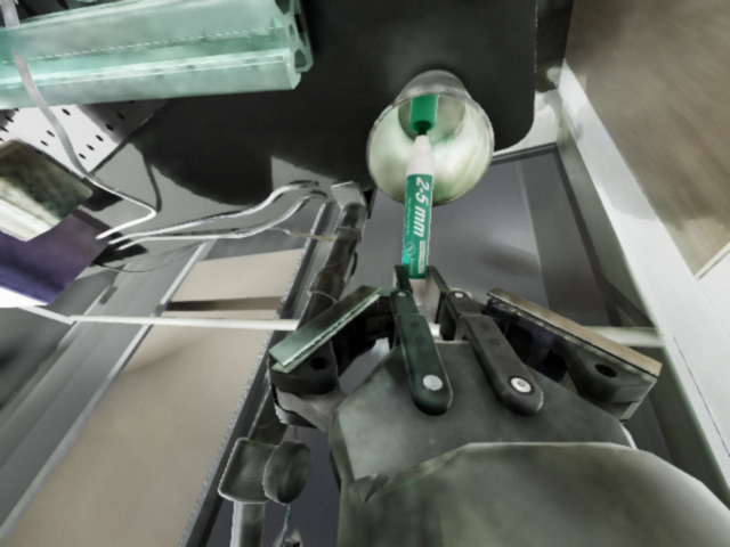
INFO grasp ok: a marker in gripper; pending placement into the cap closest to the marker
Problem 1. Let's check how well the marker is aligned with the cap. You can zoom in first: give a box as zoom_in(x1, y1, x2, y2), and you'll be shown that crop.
zoom_in(380, 80, 500, 200)
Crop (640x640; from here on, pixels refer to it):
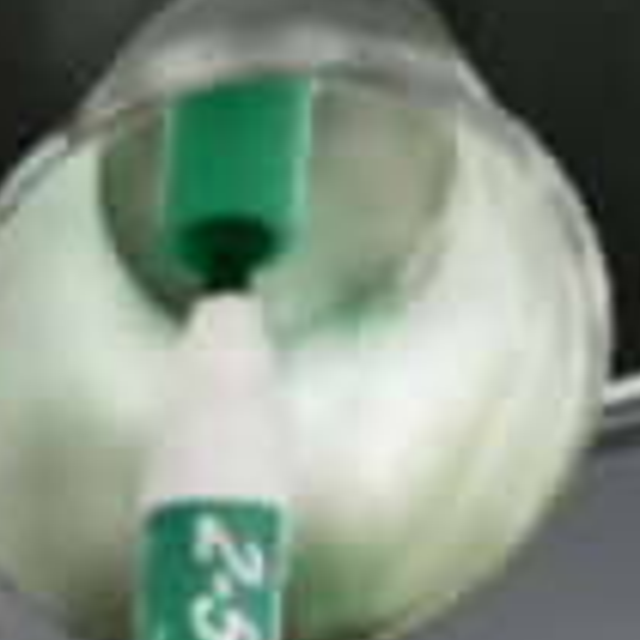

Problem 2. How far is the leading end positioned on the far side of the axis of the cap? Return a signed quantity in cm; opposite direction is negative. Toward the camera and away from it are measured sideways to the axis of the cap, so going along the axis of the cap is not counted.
-0.40

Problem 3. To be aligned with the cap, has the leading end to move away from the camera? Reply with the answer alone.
Yes

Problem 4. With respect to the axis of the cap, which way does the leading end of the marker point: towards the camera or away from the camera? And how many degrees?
7° towards

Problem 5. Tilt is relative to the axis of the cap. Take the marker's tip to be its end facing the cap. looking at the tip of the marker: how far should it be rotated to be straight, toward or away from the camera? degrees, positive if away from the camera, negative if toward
+7°
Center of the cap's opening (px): [225, 244]
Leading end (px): [224, 248]
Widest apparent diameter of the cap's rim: 105 px
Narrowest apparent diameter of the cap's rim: 59 px
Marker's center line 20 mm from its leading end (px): [213, 425]
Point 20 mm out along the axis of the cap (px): [215, 409]
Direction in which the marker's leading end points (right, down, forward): [0.04, -0.99, -0.12]
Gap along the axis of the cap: 0.27 cm
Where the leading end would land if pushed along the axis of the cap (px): [225, 225]
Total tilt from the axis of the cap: 7°
